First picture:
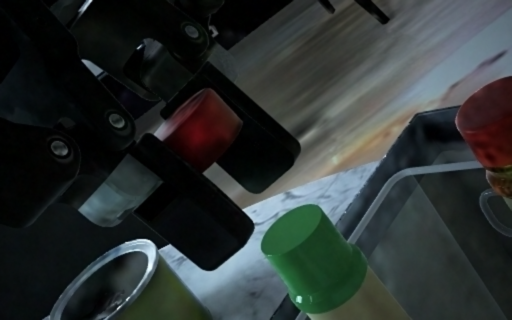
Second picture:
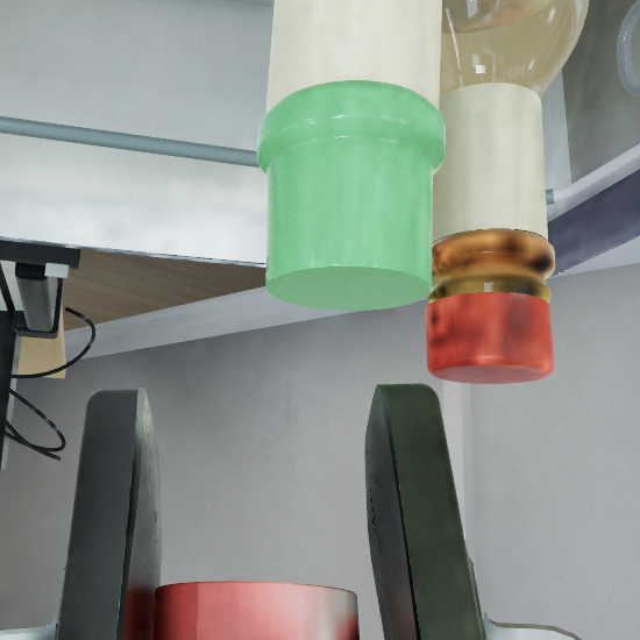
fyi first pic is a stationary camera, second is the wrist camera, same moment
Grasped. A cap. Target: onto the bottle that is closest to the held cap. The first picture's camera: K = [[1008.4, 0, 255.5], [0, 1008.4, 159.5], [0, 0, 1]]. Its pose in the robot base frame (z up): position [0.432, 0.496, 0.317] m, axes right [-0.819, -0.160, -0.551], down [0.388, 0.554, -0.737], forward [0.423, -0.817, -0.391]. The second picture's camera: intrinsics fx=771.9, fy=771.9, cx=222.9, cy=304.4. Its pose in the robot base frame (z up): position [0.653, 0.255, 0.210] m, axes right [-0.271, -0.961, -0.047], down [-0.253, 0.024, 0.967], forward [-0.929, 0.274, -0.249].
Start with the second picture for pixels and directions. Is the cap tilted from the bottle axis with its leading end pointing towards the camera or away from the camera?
away
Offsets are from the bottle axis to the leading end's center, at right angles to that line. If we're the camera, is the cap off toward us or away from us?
away from us
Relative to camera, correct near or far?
Near
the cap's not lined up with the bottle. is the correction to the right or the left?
to the right
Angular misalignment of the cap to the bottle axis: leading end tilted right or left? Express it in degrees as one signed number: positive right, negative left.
-2
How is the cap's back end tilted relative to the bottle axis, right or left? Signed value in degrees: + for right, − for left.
2
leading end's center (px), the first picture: [209, 153]
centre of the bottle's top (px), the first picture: [290, 229]
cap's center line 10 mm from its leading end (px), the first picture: [183, 127]
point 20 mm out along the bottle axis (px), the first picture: [252, 178]
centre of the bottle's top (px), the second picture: [347, 291]
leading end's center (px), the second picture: [255, 592]
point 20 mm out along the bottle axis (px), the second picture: [345, 447]
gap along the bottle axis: 37.7 mm
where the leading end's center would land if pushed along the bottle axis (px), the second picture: [265, 293]
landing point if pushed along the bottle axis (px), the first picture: [285, 252]
